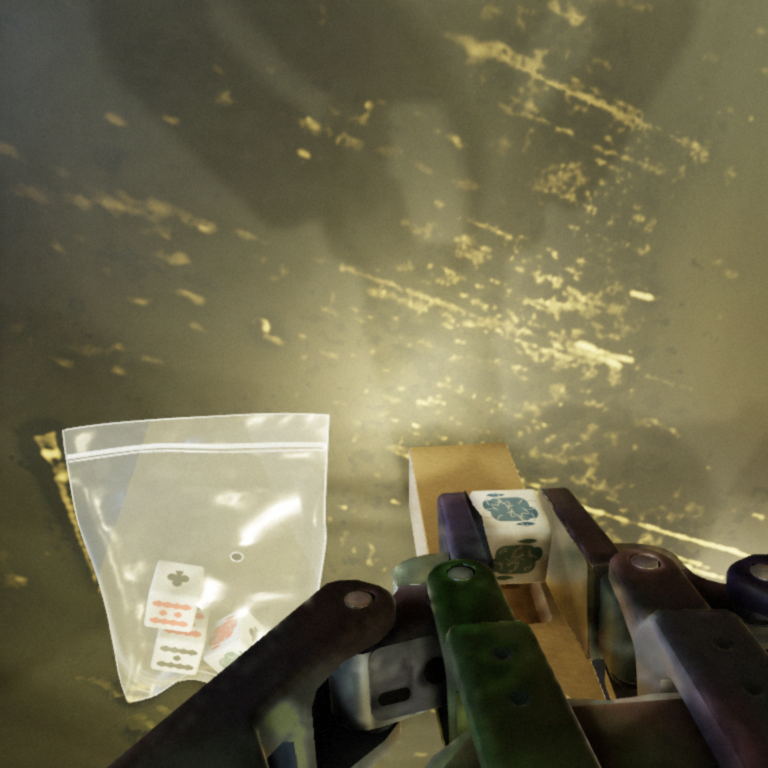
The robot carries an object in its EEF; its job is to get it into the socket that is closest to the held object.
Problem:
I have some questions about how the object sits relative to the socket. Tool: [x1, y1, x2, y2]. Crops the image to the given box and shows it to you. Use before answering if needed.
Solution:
[390, 480, 570, 660]
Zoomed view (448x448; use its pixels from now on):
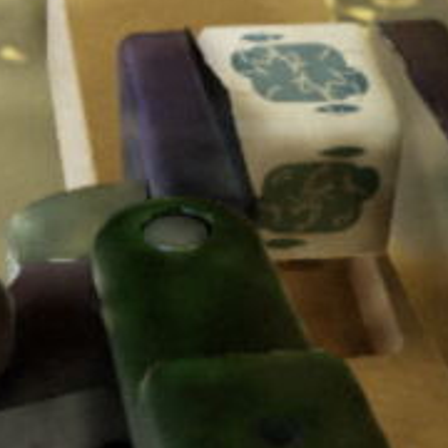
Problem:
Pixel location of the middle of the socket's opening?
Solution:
(275, 279)
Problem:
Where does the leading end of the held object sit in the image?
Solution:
(284, 204)
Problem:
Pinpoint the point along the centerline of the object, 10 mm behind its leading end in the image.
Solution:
(295, 121)
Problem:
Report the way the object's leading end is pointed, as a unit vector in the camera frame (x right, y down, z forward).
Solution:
[-0.02, 0.88, 0.47]
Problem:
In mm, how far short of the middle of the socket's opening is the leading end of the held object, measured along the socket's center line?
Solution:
7.8 mm
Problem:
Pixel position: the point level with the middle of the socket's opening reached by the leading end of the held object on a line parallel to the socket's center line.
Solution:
(279, 264)
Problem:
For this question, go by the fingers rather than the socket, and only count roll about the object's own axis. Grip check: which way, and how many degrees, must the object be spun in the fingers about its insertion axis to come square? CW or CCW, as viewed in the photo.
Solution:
CW 2°
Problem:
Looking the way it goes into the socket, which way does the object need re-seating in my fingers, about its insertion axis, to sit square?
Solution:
Clockwise
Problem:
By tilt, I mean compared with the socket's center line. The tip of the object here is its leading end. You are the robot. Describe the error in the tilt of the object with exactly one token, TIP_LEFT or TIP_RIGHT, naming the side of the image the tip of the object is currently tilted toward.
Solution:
TIP_LEFT
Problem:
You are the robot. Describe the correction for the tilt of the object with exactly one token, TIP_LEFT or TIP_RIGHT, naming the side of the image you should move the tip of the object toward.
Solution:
TIP_RIGHT
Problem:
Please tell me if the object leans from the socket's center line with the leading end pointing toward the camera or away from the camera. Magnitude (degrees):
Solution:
2° toward
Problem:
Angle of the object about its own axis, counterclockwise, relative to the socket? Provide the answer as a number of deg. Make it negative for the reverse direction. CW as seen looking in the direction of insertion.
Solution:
1
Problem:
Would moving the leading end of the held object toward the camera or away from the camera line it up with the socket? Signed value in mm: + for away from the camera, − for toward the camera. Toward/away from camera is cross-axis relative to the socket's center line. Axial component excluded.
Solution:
-2.0
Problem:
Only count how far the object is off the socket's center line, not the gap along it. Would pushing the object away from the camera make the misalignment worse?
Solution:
Yes
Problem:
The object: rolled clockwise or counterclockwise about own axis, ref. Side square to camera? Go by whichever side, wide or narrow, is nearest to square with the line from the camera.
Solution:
Counterclockwise
